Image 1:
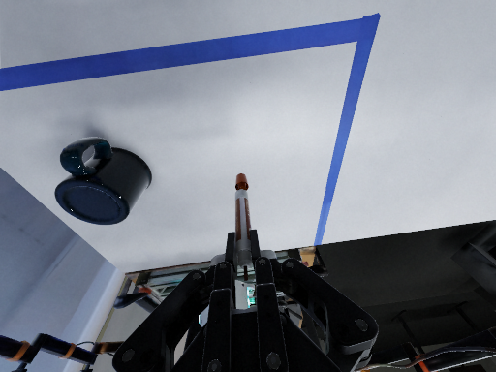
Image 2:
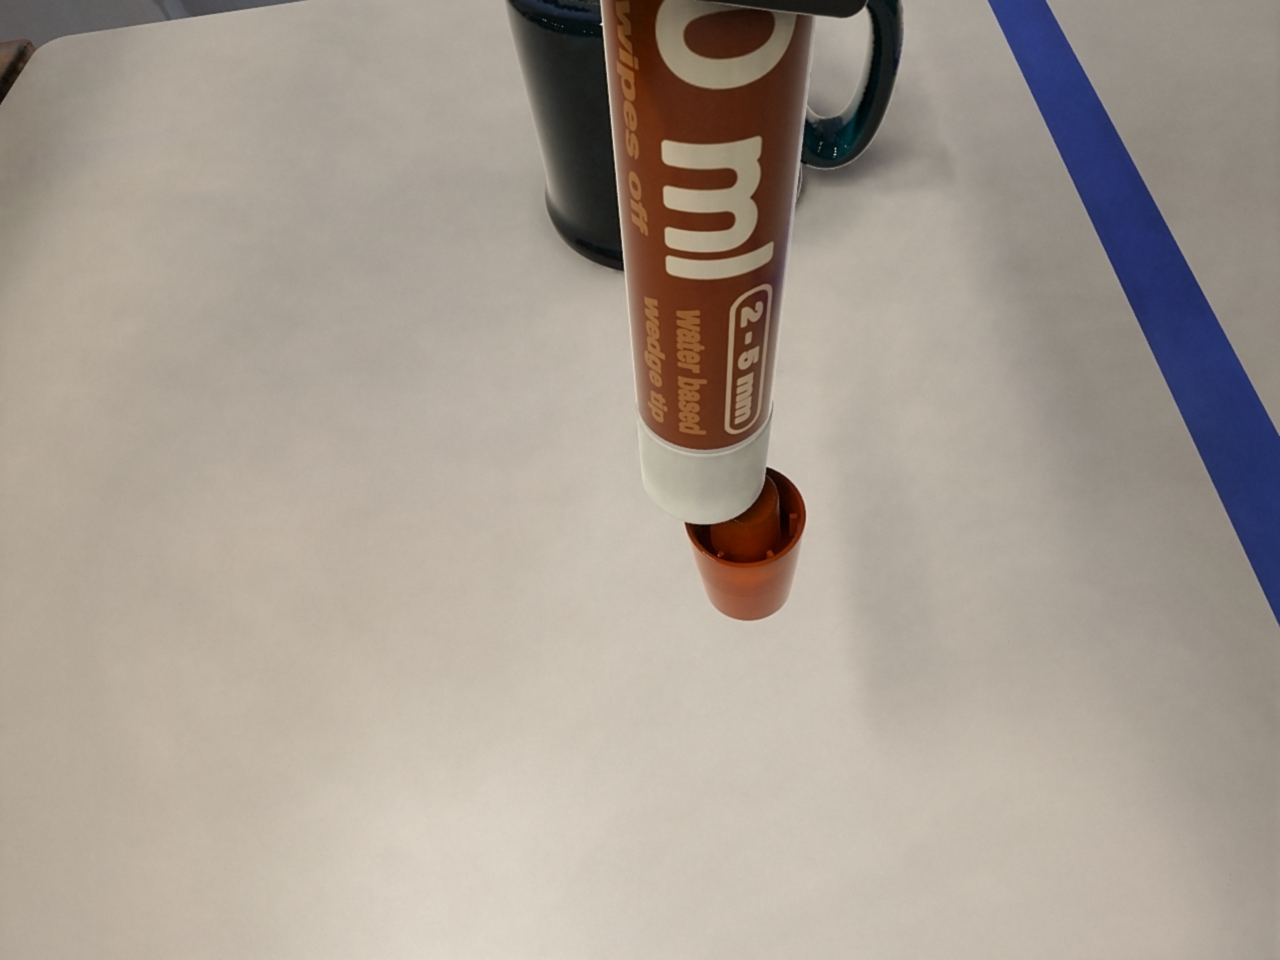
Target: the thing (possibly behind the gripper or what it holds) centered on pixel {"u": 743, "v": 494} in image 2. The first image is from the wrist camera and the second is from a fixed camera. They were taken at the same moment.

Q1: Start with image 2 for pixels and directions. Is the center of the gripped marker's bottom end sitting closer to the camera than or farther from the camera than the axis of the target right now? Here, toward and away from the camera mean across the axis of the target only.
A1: Farther
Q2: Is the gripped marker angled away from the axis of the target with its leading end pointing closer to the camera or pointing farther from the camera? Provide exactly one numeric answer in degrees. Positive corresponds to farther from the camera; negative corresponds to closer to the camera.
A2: -1
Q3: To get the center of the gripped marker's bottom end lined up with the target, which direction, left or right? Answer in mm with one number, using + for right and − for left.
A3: +5.5
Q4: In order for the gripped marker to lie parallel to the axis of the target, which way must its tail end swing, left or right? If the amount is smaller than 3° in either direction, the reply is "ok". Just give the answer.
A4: Left
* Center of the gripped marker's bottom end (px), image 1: (241, 194)
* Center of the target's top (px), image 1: (242, 189)
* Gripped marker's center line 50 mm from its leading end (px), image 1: (242, 221)
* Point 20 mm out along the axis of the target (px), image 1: (243, 199)
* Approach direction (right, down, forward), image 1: [-0.09, -0.61, 0.79]
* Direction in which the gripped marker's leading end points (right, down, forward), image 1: [-0.06, -0.55, 0.83]
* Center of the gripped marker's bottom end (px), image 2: (703, 473)
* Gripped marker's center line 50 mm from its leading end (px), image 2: (707, 174)
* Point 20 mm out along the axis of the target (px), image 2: (739, 409)
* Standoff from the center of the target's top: 3.3 mm
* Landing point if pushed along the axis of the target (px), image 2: (704, 485)
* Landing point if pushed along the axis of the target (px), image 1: (241, 192)
